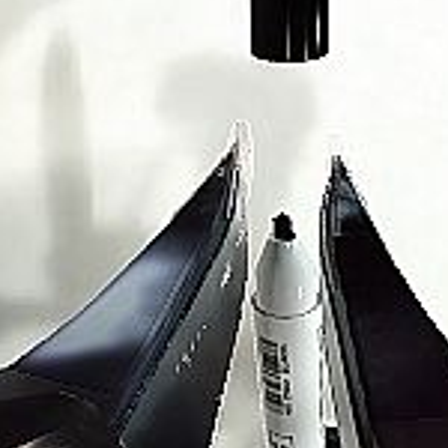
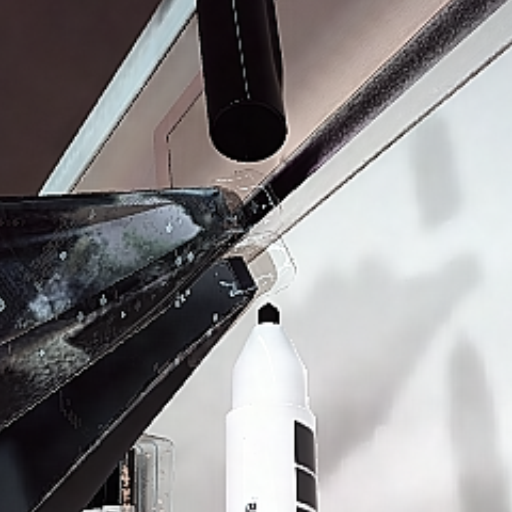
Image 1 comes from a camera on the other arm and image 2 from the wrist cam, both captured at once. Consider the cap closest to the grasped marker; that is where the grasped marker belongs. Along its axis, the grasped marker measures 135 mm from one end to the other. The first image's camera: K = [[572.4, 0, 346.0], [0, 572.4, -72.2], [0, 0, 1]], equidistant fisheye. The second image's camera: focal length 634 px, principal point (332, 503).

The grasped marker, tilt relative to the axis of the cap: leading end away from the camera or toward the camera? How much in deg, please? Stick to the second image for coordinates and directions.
0°
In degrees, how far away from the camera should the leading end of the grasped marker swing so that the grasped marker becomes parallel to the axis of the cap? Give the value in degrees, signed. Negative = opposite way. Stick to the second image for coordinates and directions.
0
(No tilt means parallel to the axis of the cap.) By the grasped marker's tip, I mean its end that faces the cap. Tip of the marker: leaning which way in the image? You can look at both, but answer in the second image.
Right
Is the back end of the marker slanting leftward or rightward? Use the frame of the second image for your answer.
It slants leftward.
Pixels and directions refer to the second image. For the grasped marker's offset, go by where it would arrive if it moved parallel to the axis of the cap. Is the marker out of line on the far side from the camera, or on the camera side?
On the far side from the camera, 2 mm.
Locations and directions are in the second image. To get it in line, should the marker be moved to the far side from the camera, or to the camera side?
To the camera side, 2 mm.
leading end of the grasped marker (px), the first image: (282, 211)
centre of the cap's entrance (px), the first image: (289, 52)
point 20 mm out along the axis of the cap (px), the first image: (290, 147)
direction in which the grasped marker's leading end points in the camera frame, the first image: [0.00, -1.00, 0.03]
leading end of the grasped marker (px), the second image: (268, 301)
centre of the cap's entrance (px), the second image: (248, 133)
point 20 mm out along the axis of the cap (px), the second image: (259, 222)
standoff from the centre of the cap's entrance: 35 mm
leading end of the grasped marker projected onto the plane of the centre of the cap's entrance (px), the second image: (248, 142)
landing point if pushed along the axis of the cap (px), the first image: (278, 52)
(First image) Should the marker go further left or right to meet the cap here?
right
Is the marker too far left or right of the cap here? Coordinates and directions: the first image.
left
